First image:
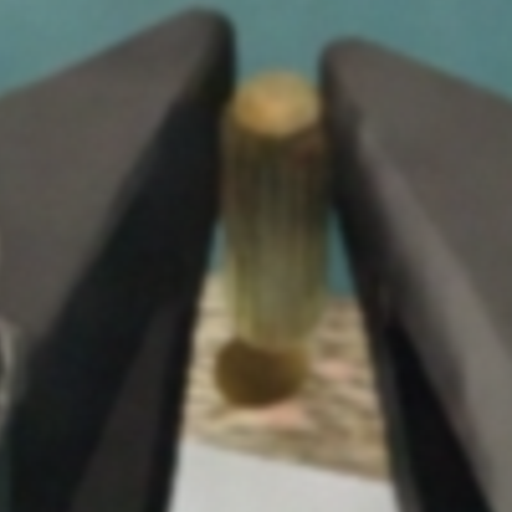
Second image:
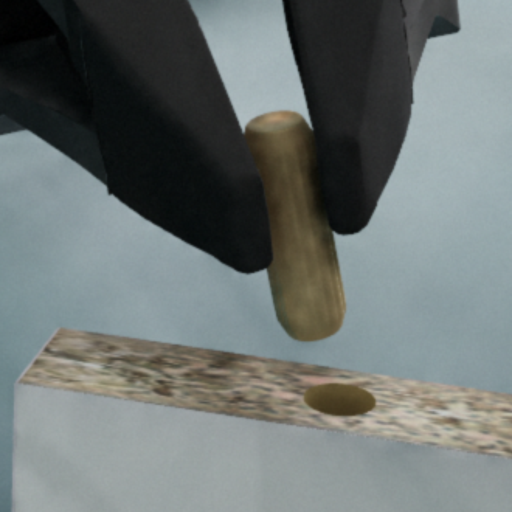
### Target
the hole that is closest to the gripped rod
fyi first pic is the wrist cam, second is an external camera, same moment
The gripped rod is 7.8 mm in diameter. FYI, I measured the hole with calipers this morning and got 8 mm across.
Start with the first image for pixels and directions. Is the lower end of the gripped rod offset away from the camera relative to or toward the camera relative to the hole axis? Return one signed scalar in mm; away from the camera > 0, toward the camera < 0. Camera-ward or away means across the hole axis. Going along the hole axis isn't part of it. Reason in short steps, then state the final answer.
The first image: leading end at (274, 319), hole at (261, 366)
The second image: leading end at (315, 329), hole at (339, 400)
Let g be the gap along the axis, d the offset away from the first image's camera, and s the offset to the right in the first image
s ≈ 2.4 mm
In the first image it looks 2.8 mm out along the axis: 0.62 g + 0.78 d - 0.01 s = 2.8
In the second image it looks 7.4 mm out along the axis: 0.89 g - 0.38 d - 0.24 s = 7.4
Solving: g = 7.8 mm, d = -2.6 mm
So: -2.6

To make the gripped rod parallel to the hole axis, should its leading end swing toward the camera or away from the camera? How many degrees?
Toward, 6°

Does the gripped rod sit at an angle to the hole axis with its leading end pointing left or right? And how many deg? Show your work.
Leading end at (274, 319)
20 mm back along its center line: (277, 146)
If it were straight, that would be at (203, 149)
The difference has a component of 68.5 px right
At about 14.31 px/mm, that's 68.5 / 14.31 = 4.8 mm
Its tail end leans asin(4.8 / 20) = 14° that way, so its leading end points left
So: Left, 14°
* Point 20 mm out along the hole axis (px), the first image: (192, 206)
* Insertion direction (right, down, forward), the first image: [0.27, 0.73, 0.63]
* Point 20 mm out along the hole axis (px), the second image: (355, 232)
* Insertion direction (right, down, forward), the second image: [-0.08, 0.94, 0.34]
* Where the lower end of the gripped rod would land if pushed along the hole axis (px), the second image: (309, 393)
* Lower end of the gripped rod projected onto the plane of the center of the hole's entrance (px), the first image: (300, 379)
